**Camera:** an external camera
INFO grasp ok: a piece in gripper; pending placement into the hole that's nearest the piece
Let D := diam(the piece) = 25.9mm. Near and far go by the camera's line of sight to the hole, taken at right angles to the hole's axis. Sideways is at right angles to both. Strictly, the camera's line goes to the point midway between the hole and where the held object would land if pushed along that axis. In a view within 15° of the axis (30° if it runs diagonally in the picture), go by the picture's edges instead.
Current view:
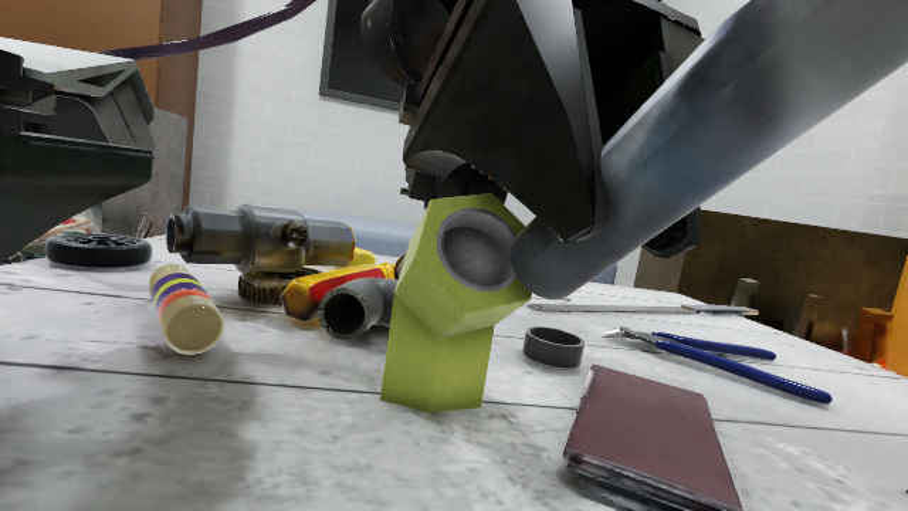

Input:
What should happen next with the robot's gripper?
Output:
Tilt the piece's rear end 6.2 degrees toward the viewer, pivoting on its leading end. Move the piece 18.6 mm toward the top of the picture and 9.5 mm toward the viewer. Then push it straight in.

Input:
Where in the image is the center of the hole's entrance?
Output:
[480, 248]

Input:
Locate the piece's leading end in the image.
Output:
[543, 264]

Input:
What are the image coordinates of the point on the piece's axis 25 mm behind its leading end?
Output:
[590, 224]

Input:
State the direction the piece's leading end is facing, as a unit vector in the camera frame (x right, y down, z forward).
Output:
[-0.37, 0.47, 0.80]

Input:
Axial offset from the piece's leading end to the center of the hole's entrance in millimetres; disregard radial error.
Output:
5.8 mm

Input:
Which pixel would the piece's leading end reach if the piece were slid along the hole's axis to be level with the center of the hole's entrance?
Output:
[535, 271]

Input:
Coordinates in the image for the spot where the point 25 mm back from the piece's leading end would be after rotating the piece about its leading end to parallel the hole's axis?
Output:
[586, 230]

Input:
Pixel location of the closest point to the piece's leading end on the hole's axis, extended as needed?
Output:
[487, 240]
